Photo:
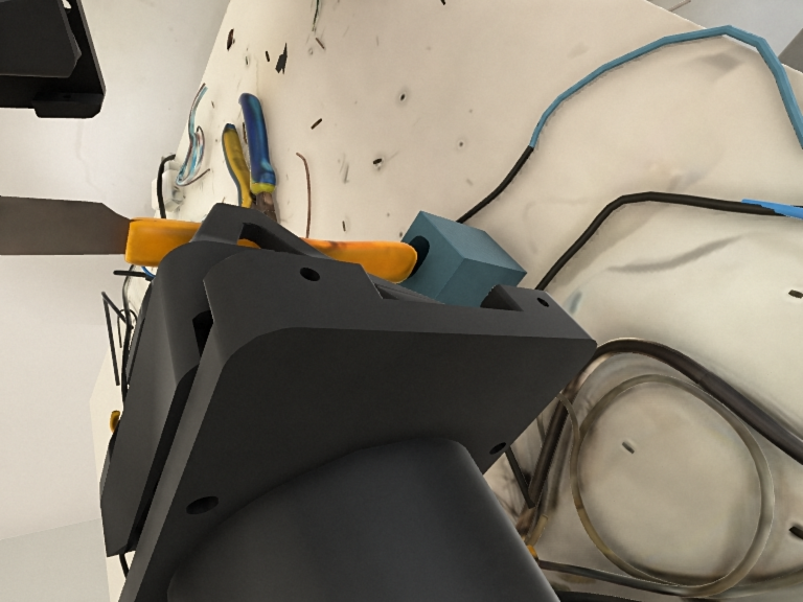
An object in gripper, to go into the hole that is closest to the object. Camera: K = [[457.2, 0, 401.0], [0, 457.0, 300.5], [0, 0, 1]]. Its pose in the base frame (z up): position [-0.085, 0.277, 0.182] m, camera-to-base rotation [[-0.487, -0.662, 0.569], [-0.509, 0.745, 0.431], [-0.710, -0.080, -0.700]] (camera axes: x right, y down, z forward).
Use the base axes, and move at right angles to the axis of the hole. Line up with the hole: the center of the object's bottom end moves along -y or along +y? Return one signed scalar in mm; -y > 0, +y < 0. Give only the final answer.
+2.6

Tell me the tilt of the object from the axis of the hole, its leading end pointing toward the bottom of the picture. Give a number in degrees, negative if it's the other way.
-5

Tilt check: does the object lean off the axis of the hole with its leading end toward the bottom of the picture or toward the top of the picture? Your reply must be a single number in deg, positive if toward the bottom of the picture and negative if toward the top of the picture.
-5

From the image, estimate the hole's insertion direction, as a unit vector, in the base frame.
[0.00, 0.00, -1.00]

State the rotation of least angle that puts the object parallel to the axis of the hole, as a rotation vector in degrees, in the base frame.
[5, 1, 0]

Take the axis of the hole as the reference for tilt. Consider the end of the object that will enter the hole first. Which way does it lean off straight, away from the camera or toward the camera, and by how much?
Toward the camera, 2°

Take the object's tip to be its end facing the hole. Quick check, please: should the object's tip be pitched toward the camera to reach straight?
No

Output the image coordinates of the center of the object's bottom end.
[409, 264]

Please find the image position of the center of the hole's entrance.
[412, 257]

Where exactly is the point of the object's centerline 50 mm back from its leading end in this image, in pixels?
[302, 256]

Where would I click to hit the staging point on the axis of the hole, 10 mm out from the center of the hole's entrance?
[395, 253]

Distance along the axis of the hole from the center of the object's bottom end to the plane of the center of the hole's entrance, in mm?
1.3 mm

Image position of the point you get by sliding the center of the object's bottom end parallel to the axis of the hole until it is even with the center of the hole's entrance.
[411, 264]
